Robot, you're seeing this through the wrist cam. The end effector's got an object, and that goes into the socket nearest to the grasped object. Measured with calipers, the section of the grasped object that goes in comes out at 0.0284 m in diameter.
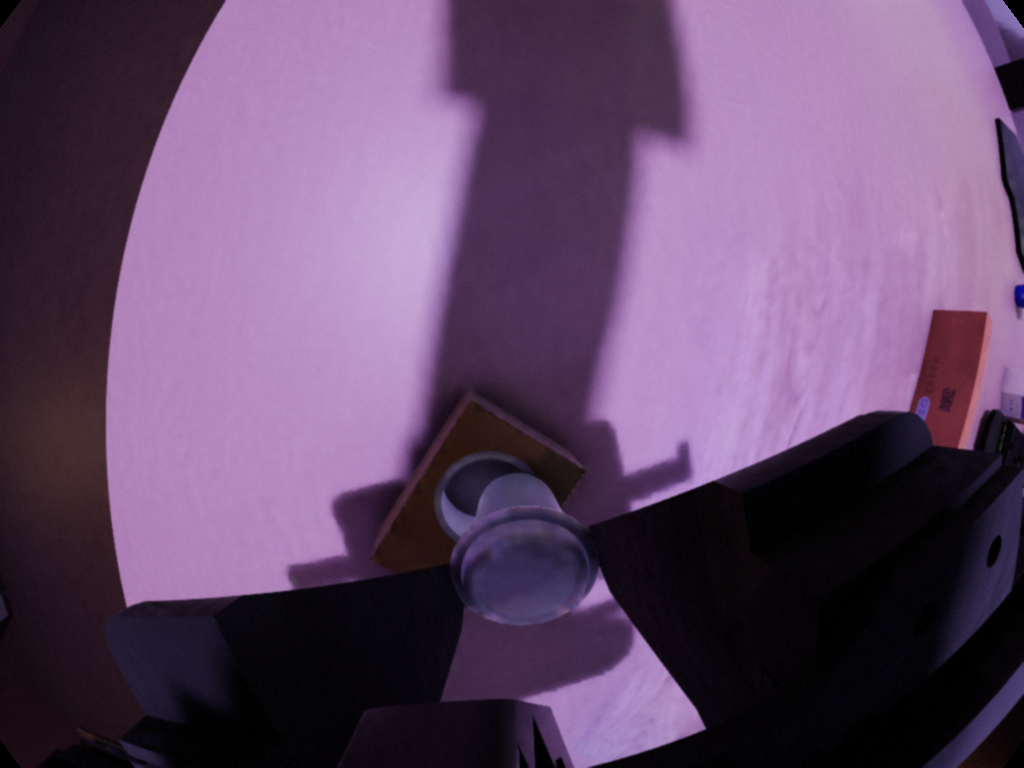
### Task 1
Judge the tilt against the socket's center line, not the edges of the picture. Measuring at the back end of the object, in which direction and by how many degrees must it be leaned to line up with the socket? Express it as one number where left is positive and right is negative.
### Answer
-6°

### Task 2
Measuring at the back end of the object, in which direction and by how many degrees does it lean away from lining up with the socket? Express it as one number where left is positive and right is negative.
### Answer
+6°

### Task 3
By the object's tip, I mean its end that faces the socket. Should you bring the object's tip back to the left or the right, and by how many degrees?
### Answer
The left, 6°

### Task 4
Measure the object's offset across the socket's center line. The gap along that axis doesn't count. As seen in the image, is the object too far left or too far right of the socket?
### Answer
Too far right

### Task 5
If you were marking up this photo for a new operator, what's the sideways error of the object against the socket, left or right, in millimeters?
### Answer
Right, 8.7 mm

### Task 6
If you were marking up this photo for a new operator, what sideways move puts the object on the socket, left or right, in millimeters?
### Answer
Left, 8.7 mm

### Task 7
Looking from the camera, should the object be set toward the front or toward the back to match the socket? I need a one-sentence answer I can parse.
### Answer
It should be set toward the front.

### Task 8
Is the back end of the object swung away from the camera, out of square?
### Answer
Yes
